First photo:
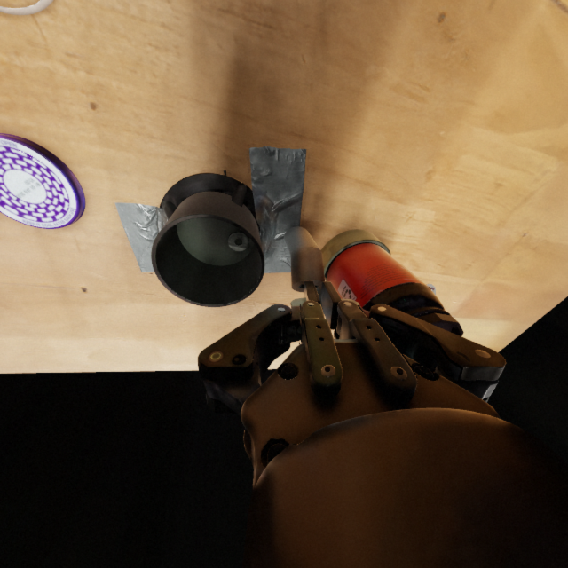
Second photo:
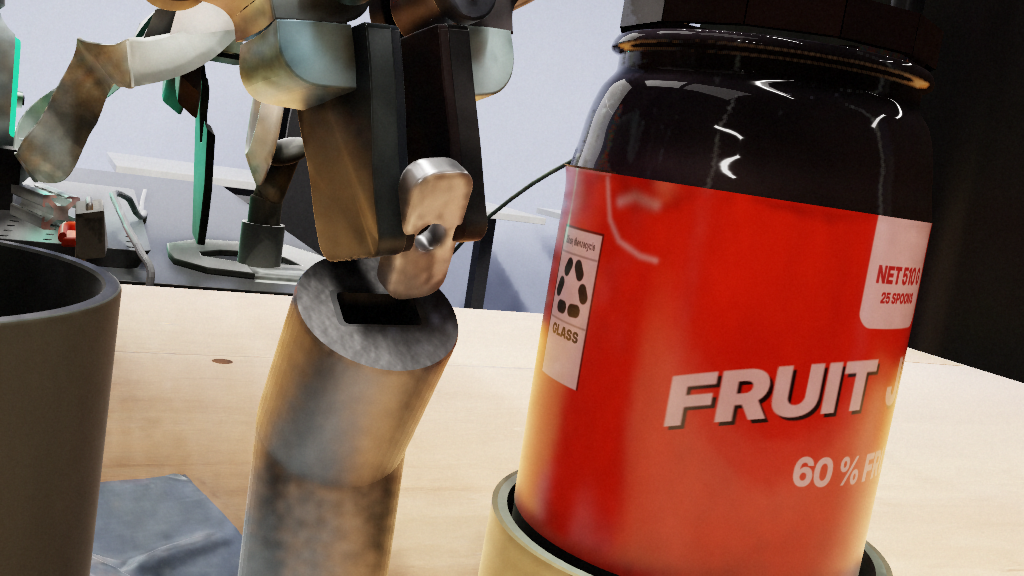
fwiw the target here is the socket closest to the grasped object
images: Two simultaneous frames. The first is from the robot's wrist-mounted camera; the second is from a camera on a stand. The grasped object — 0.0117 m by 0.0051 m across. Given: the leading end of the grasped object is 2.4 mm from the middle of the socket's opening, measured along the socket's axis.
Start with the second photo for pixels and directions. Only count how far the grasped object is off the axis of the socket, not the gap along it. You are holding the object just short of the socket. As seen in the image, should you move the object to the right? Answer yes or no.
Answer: No
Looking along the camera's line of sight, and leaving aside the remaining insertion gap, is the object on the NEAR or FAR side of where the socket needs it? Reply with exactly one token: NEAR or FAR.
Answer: FAR
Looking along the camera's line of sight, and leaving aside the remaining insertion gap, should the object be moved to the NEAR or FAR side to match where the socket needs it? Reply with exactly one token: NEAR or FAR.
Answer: NEAR
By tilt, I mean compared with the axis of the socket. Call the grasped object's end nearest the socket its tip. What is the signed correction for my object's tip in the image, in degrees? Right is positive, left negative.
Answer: -6°
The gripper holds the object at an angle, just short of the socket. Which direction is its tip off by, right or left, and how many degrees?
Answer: Right, 6 degrees
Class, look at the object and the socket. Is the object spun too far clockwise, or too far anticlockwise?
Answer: anticlockwise
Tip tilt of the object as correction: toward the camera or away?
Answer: As correction, the tip should be tilted 5° away from the camera.
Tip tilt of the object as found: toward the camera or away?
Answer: As found, the tip is tilted 5° toward the camera.
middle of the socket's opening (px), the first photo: (308, 286)
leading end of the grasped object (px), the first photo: (314, 288)
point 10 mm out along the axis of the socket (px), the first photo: (309, 297)
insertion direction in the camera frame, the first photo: [-0.02, -0.92, 0.38]
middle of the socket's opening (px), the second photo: (379, 308)
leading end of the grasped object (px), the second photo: (407, 291)
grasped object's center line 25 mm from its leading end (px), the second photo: (441, 166)
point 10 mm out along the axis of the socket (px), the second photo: (396, 266)
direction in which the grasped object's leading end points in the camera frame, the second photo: [-0.28, 0.80, 0.53]
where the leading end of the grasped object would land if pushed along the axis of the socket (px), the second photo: (403, 300)
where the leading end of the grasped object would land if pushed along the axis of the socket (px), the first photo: (314, 286)
